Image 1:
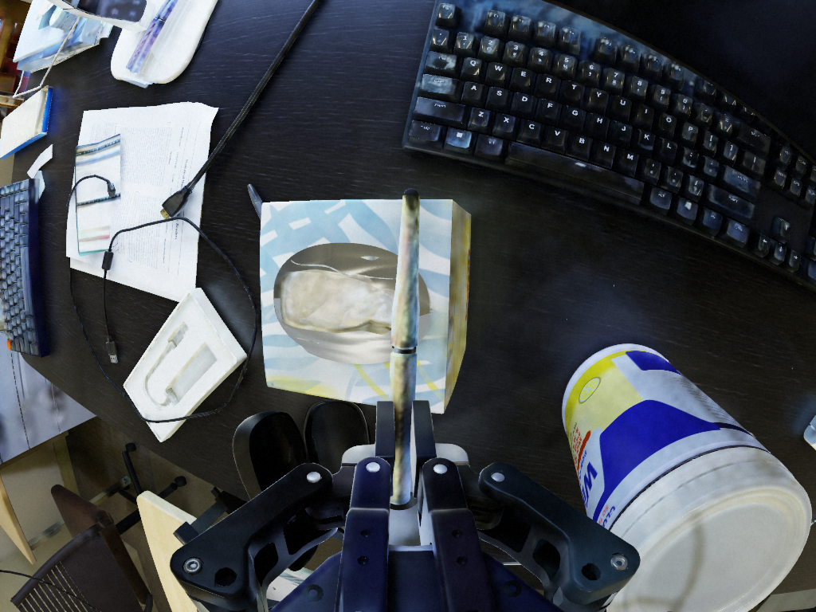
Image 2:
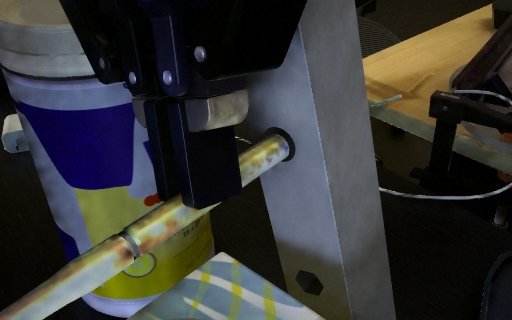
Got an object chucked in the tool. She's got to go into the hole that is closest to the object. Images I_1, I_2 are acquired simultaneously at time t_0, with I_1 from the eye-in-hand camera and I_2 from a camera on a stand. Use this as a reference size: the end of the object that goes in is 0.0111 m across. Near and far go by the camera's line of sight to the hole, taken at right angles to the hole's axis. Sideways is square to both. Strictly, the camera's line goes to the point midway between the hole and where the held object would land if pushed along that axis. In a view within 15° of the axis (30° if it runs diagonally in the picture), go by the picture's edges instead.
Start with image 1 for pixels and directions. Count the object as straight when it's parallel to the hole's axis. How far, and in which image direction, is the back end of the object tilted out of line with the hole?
10° to the right
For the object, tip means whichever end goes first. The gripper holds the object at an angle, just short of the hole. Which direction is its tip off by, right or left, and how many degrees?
Left, 10 degrees
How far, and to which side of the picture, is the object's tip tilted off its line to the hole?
10° to the left
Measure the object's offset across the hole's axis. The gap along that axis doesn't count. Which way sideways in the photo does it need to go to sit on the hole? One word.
right
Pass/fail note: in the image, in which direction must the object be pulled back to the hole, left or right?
Right
